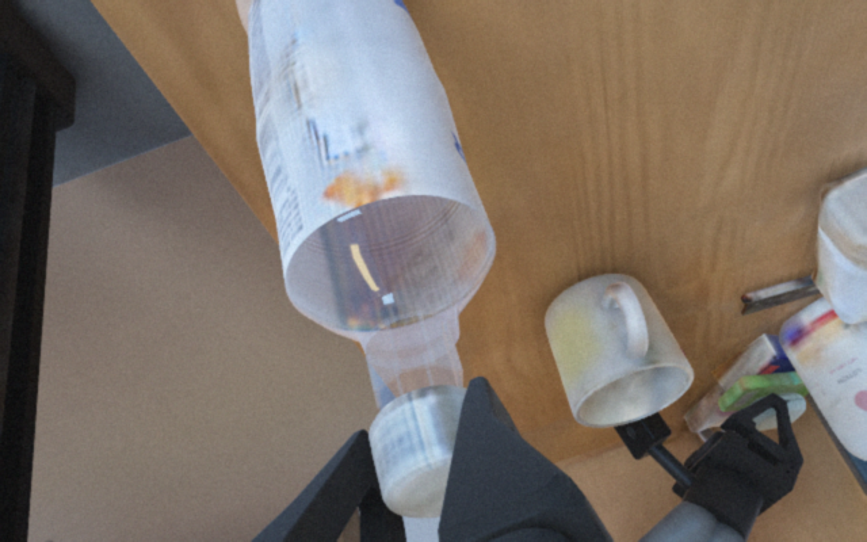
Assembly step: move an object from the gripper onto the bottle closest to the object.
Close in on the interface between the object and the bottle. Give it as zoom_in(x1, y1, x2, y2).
zoom_in(310, 290, 520, 500)
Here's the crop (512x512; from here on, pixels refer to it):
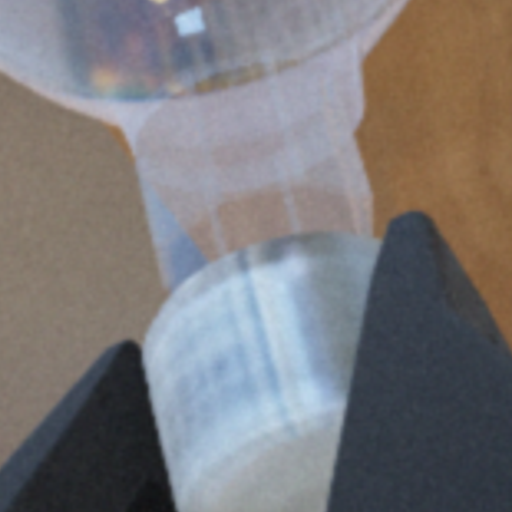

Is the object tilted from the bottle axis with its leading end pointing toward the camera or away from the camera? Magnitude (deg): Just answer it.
Away, 7 degrees
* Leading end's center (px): [286, 310]
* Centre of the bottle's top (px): [266, 242]
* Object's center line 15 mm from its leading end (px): [321, 444]
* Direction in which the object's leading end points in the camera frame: [-0.23, -0.70, 0.67]
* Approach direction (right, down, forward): [-0.24, -0.78, 0.58]

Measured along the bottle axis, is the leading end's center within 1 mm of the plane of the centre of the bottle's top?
No
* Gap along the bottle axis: 9 mm
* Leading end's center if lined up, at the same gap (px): [286, 317]
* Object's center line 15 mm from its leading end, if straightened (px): [323, 452]
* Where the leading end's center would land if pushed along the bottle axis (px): [265, 234]
